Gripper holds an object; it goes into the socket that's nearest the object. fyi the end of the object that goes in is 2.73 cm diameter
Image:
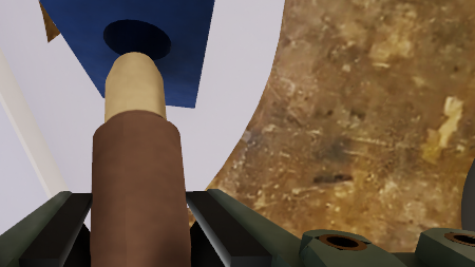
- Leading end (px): (133, 67)
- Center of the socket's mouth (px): (137, 42)
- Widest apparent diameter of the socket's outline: 70 px
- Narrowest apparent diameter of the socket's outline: 39 px
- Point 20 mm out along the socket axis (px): (129, 91)
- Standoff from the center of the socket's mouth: 8.5 mm
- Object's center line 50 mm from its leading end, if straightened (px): (114, 184)
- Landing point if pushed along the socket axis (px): (136, 47)
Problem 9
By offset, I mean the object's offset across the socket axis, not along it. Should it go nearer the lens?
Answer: Yes
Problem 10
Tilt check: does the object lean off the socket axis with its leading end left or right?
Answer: Left
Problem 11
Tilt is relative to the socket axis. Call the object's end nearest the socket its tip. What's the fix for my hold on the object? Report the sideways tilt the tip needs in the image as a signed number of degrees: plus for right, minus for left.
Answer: 10°
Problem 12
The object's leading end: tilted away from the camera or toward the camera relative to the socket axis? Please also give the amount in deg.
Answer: Away, 20°
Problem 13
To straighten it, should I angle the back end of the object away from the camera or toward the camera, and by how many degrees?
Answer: Away from the camera, 20 degrees
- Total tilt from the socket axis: 22°
